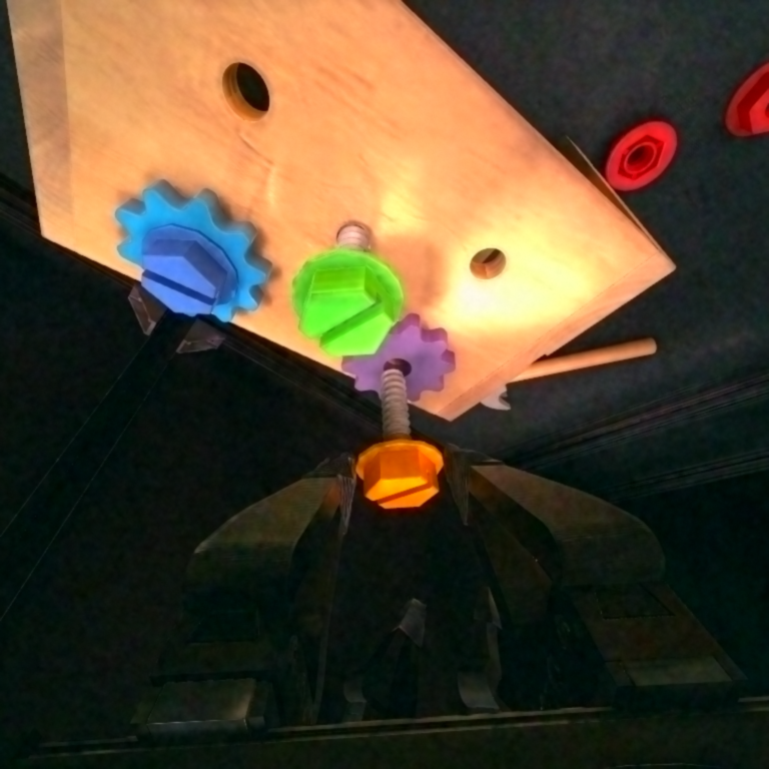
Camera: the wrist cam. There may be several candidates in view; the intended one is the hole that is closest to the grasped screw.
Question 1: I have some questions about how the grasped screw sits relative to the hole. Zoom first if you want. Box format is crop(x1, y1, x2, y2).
crop(340, 330, 470, 460)
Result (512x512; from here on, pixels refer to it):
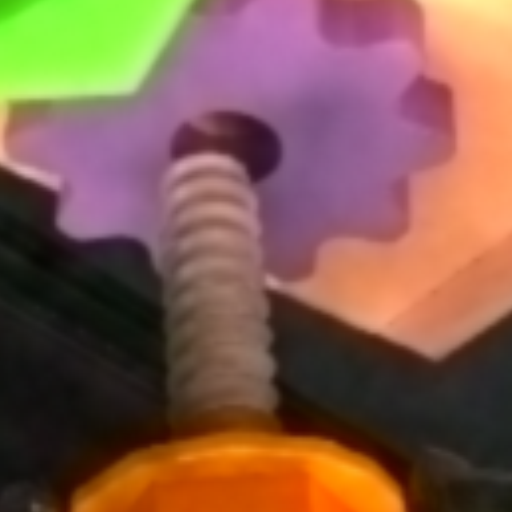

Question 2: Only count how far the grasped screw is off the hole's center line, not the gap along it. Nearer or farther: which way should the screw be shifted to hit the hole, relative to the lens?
Nearer

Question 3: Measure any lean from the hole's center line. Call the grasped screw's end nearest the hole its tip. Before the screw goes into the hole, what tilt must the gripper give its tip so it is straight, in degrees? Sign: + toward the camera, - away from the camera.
+3°

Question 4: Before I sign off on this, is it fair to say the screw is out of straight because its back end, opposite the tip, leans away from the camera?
No

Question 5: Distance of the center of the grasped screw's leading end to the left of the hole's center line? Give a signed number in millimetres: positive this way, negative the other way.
+2

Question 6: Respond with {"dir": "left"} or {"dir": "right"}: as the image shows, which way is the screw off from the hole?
{"dir": "left"}

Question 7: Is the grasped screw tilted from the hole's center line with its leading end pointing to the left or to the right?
Left
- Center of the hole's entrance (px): [226, 151]
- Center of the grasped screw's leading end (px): [203, 181]
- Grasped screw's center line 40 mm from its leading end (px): [224, 465]
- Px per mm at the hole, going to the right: 8.4
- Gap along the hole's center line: 2 mm
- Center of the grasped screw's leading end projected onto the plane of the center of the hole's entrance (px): [204, 169]
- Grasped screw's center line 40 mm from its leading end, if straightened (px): [180, 474]
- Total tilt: 7°
